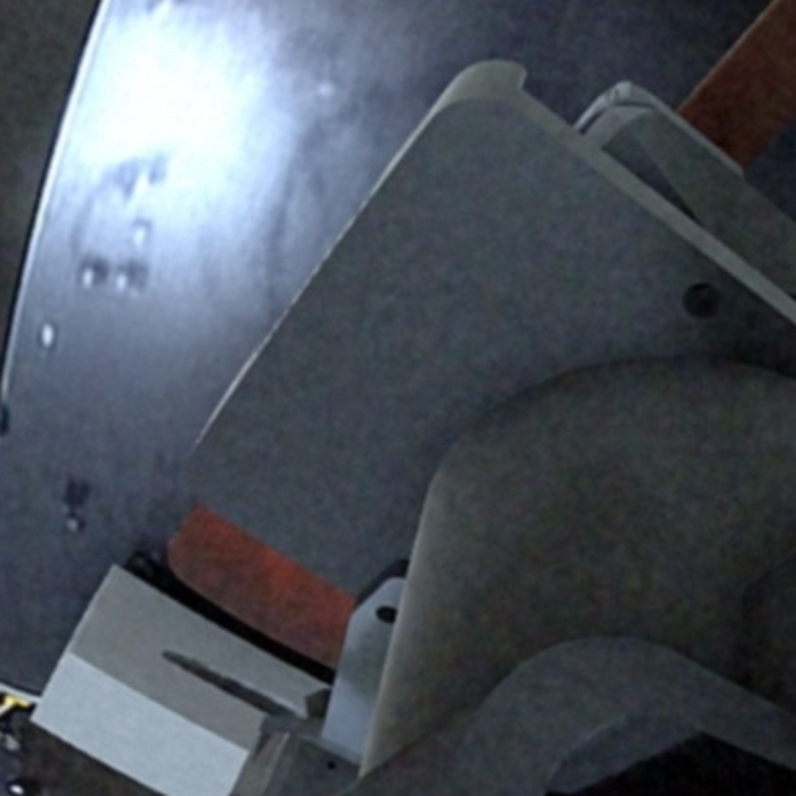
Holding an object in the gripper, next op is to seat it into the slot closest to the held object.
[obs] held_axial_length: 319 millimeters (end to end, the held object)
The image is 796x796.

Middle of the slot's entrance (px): (272, 704)
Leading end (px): (258, 629)
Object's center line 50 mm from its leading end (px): (333, 548)
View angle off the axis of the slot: 41°
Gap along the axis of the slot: 23 mm
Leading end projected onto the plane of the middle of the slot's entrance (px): (228, 666)
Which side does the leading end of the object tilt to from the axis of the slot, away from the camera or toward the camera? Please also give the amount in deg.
Away, 6°
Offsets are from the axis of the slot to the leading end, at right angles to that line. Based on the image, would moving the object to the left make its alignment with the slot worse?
Yes
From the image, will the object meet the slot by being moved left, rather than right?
No
